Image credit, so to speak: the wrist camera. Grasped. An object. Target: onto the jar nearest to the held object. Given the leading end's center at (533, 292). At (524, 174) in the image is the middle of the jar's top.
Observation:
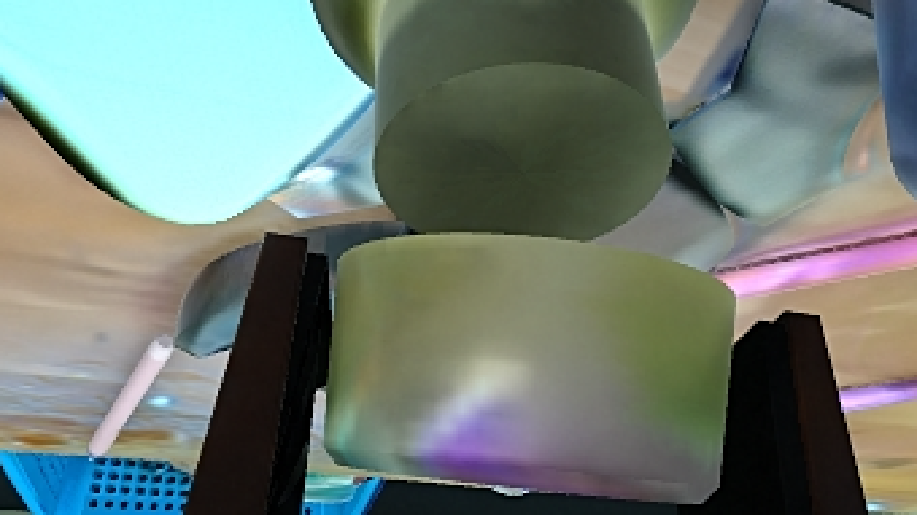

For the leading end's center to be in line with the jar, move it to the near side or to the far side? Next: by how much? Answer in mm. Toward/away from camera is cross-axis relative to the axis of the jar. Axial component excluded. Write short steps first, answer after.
Leading end at (533, 292), jar at (524, 174)
Gap along the axis ≈ 17.7 mm
Pushed straight on, it lands at (522, 173)
Its miss has a component of 0.4 px to the near side
Scale that way ≈ 4.94 px/mm
Offset = 0.4 / 4.94 = 0.1 mm
=> 0.1 mm to the far side
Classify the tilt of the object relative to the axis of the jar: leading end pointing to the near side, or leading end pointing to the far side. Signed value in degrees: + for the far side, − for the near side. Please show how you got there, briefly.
If it were straight, the object would be seen about 60° from end-on
It's seen about 78° from end-on
Its back end leans 78 - 60 = 18° to the far side, so its leading end points to the near side
=> -18
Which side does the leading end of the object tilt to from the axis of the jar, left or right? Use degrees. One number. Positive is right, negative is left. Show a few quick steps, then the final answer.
Leading end at (533, 292)
20 mm back along its center line: (517, 458)
If it were straight, that would be at (548, 449)
The difference has a component of 33.2 px left
At about 8.8 px/mm, that's 33.2 / 8.8 = 3.8 mm
Its back end leans asin(3.8 / 20) = 11° that way, so its leading end points right
=> 11
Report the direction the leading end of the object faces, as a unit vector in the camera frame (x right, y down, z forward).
[0.10, -0.99, 0.10]
